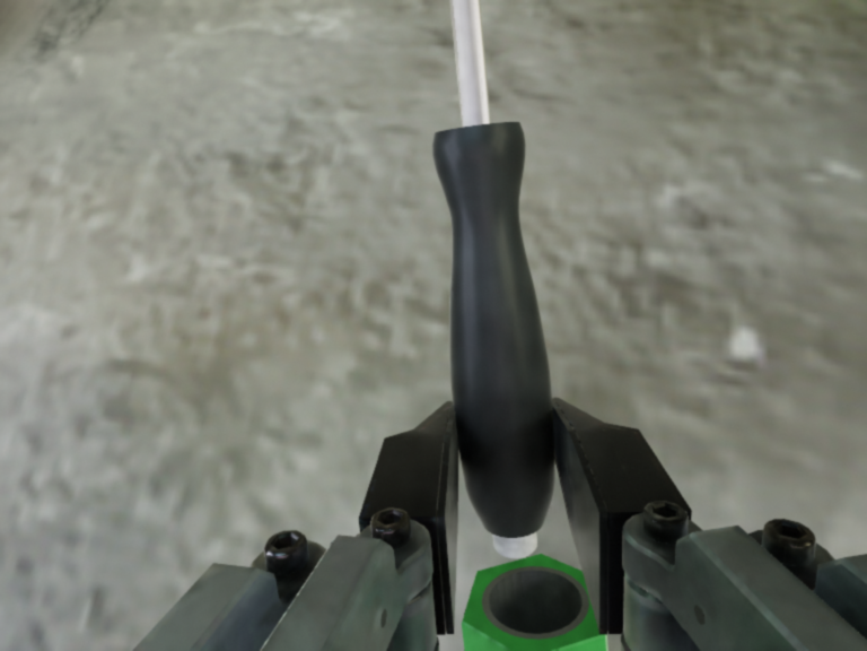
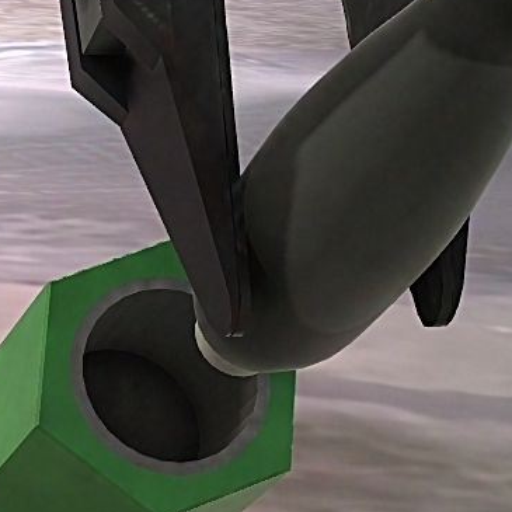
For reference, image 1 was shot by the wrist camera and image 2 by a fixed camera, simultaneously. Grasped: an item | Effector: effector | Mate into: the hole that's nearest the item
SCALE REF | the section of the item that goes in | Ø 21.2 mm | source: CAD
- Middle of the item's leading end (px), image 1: [515, 545]
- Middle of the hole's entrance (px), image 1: [534, 599]
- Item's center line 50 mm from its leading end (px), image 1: [497, 348]
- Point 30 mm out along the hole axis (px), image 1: [524, 487]
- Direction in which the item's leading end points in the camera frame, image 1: [0.12, 0.96, 0.26]
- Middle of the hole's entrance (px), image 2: [170, 374]
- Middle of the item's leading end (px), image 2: [235, 337]
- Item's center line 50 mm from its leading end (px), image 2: [388, 153]
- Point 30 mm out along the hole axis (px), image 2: [251, 290]
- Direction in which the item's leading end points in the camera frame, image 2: [-0.24, 0.34, 0.91]
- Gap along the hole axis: 14.7 mm
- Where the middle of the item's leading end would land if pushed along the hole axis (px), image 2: [196, 377]
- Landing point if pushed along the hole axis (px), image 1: [520, 599]
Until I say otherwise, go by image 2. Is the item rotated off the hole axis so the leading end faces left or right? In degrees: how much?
Right, 0.4°
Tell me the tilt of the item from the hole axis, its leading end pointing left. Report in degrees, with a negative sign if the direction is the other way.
-0.4
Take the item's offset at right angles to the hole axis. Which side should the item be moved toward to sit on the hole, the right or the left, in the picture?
left
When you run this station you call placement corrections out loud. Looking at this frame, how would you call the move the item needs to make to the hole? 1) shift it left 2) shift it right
1
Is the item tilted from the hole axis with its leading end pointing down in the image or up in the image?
Down
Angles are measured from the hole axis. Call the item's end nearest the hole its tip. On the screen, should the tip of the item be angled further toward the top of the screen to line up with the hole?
Yes
